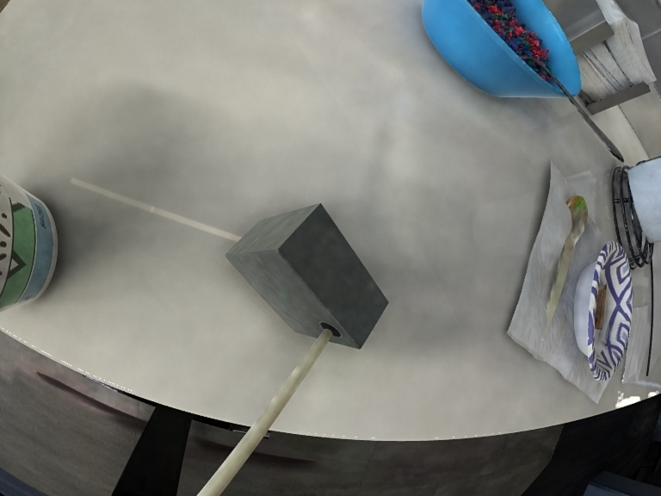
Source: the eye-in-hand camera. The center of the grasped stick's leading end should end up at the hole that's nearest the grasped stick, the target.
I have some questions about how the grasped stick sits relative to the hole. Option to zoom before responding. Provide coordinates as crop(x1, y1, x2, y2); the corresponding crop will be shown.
crop(270, 300, 370, 400)
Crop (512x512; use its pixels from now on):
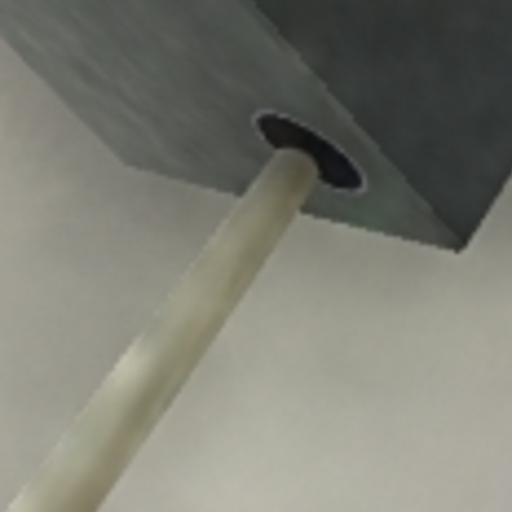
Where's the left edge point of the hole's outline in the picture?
[258, 118]
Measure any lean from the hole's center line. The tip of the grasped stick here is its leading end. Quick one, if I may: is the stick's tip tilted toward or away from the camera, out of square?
Away
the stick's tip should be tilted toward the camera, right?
yes
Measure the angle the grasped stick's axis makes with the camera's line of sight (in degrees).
62°
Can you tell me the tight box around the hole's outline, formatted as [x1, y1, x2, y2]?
[257, 114, 362, 190]
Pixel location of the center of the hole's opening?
[309, 153]
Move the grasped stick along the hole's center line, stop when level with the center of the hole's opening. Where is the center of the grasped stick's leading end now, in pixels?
[307, 151]
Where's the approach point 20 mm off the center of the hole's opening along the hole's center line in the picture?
[147, 379]
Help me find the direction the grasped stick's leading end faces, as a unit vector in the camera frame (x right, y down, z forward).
[0.49, -0.57, 0.66]
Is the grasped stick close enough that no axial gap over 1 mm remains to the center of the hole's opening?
Yes
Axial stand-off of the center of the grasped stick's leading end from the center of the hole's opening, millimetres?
1 mm
